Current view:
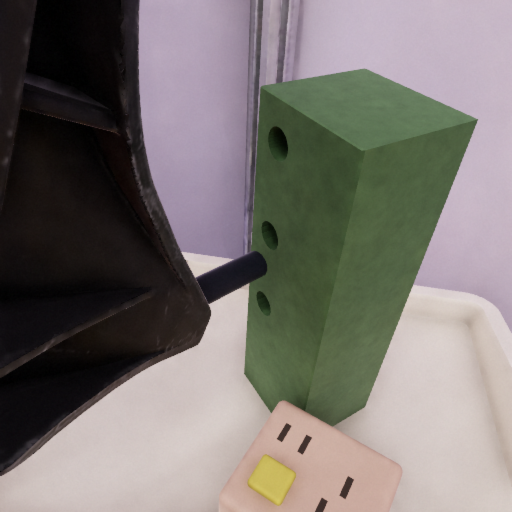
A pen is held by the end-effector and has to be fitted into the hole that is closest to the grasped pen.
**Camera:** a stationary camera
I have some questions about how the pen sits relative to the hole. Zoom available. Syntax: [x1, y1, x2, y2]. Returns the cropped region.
[160, 170, 320, 330]
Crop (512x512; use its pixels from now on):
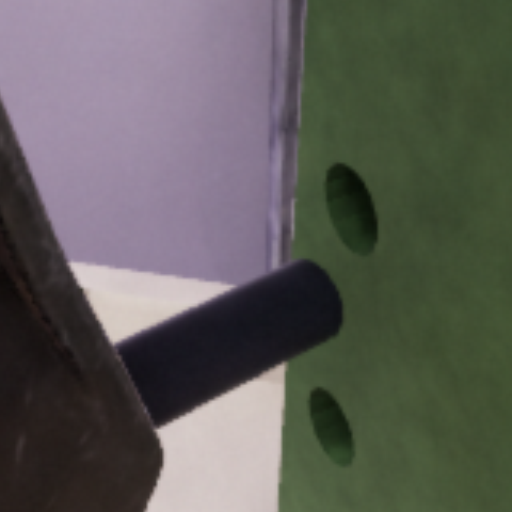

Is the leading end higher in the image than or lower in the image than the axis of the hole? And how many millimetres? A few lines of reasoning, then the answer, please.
Leading end at [311, 299], hole at [350, 209]
Gap along the axis ≈ 10.5 mm
Pushed straight in, it lands at [389, 271]
Its miss has a component of 70.7 px toward the bottom of the picture
Scale that way ≈ 8.54 px/mm
Offset = 70.7 / 8.54 = 8.3 mm
=> lower, 8.3 mm

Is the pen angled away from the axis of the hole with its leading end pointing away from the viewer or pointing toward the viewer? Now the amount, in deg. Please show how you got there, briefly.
If it were straight, the pen would be seen about 65° from end-on
It's seen about 52° from end-on
Its rear end leans 65 - 52 = 13° toward the viewer, so its leading end points away from the viewer
=> away, 13 deg

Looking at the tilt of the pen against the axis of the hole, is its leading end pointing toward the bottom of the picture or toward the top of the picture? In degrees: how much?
up, 4 deg

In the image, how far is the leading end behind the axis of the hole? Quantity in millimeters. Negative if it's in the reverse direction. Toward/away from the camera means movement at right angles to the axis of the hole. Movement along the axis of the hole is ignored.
-3.9
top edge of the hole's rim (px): [334, 163]
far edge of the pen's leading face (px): [286, 308]
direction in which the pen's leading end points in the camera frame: [0.71, -0.34, 0.62]
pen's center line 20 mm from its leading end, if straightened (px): [152, 358]
